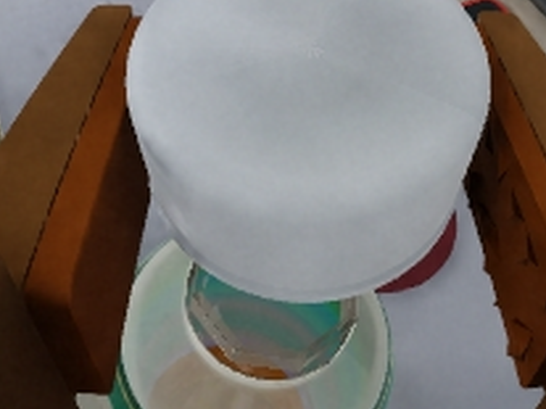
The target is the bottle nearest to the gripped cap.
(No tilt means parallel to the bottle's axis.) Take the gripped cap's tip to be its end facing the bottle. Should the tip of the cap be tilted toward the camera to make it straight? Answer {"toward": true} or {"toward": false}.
{"toward": true}
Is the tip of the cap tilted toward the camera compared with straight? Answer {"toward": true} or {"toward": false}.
{"toward": false}
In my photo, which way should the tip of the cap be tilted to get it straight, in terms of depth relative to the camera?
Toward the camera
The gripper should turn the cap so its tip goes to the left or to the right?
So the tip goes to the left.
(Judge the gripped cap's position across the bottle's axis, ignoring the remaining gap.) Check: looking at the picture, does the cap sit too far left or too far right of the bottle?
Too far left
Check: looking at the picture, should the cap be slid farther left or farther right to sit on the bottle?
Farther right
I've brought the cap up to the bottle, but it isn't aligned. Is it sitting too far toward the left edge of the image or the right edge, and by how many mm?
The left edge, 2 mm
